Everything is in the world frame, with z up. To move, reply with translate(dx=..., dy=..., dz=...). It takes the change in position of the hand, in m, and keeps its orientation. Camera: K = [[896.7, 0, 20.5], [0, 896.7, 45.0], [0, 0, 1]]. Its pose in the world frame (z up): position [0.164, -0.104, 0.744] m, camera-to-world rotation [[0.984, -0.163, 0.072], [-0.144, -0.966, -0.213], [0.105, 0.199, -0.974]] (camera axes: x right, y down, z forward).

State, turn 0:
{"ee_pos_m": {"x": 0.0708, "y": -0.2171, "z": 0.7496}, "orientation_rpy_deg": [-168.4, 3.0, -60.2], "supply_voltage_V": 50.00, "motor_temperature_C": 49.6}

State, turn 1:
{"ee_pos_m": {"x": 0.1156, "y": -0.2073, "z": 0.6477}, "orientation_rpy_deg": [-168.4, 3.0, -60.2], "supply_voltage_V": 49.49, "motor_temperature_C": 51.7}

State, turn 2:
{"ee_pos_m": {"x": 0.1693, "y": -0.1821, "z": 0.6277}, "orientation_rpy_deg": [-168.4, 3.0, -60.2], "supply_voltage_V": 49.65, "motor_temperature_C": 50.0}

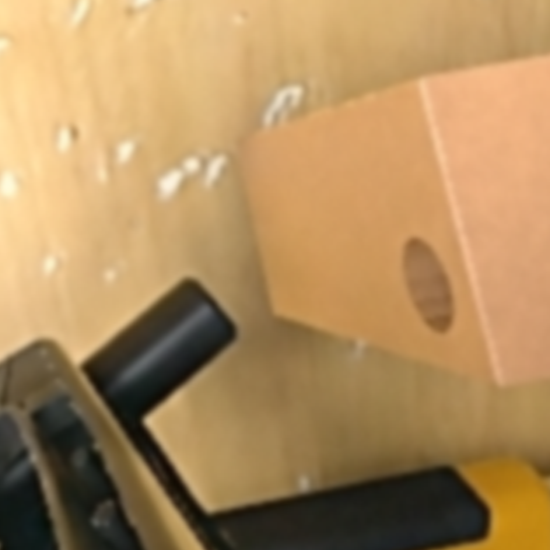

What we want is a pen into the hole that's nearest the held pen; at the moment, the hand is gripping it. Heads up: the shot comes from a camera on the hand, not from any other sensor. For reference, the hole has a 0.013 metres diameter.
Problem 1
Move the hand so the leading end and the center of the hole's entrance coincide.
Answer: translate(dx=0.0285, dy=-0.0012, dz=0.0037)
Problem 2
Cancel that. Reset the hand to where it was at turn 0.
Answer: translate(dx=-0.0985, dy=-0.0350, dz=0.1219)
